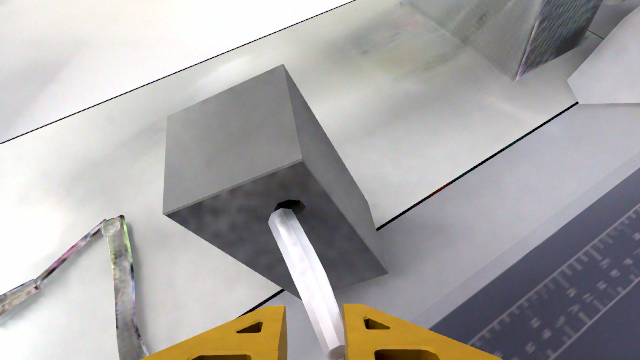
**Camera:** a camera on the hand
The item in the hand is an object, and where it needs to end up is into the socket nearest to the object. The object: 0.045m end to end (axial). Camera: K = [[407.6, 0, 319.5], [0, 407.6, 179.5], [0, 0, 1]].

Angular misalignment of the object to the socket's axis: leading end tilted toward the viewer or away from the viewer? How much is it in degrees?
20° away
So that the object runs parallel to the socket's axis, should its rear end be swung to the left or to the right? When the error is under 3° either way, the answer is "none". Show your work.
Leading end at (282, 219)
30 mm back along its center line: (318, 295)
If it were straight, that would be at (297, 322)
The difference has a component of 24.5 px to the right
At about 4.14 px/mm, that's 24.5 / 4.14 = 5.9 mm
Its rear end leans asin(5.9 / 30) = 11° that way, so its leading end points to the left
Answer: Left
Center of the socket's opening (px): (290, 208)
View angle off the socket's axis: 58°
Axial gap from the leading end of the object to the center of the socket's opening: 3.4 mm
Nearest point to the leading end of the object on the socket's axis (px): (291, 218)
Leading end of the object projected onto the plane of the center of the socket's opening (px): (280, 209)
